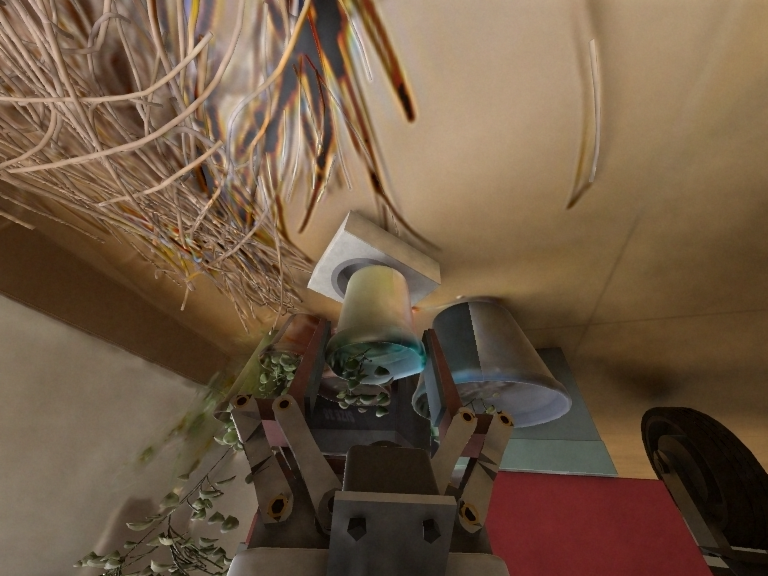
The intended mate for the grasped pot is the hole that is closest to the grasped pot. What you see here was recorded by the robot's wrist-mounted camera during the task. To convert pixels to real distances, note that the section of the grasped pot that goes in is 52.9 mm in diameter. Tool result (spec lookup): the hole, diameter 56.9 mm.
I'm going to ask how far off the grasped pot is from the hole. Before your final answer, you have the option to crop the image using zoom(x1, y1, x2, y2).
zoom(190, 140, 510, 460)
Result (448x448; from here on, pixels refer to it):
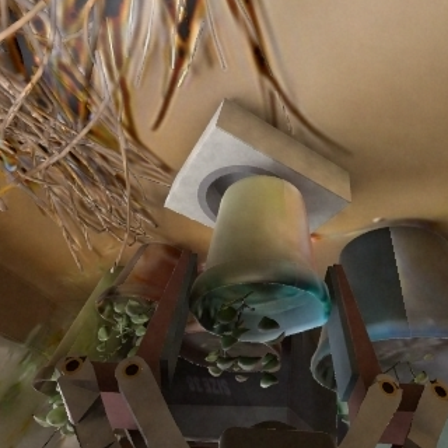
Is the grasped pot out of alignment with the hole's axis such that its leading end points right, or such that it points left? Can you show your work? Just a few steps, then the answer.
Leading end at (262,202)
50 mm back along its center line: (260,274)
If it were straight, that would be at (252,273)
The difference has a component of 8.4 px right
At about 1.94 px/mm, that's 8.4 / 1.94 = 4.3 mm
Its back end leans asin(4.3 / 50) = 5° that way, so its leading end points left
Answer: Left
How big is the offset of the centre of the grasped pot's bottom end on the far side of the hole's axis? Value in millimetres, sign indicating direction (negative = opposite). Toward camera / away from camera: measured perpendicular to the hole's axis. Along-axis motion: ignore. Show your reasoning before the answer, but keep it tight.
Leading end at (262,202), hole at (247,203)
Gap along the axis ≈ 15.3 mm
Pushed straight in, it lands at (265,185)
Its miss has a component of 20.8 px closer to the camera
Scale that way ≈ 1.04 px/mm
Offset = 20.8 / 1.04 = 20.0 mm
Answer: -20.0
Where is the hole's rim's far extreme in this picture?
(243,229)
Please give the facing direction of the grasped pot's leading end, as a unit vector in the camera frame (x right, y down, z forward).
[0.00, -0.74, 0.67]
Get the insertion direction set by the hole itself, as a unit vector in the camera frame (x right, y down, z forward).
[0.09, -0.74, 0.67]
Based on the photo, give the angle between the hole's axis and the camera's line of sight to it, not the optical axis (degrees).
48°
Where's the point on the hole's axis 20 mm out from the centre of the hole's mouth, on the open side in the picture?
(242,226)
